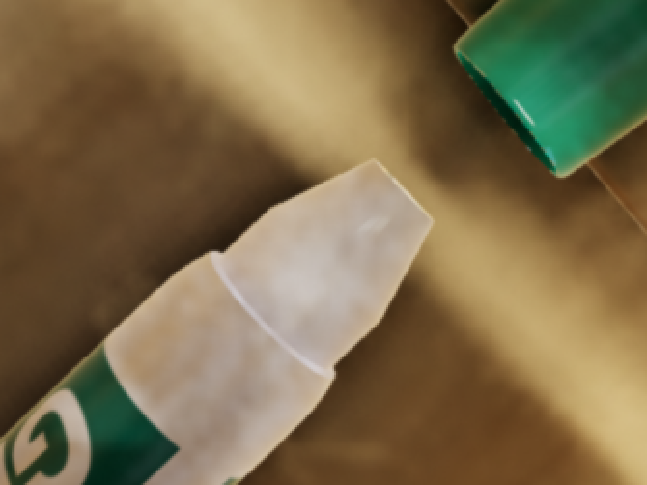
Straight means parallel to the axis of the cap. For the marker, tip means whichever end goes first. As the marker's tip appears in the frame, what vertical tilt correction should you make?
Tip tilted down

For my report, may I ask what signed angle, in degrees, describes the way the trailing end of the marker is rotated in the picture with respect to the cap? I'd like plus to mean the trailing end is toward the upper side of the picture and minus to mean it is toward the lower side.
-4°

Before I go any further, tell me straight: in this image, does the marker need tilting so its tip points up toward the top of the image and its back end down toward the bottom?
No
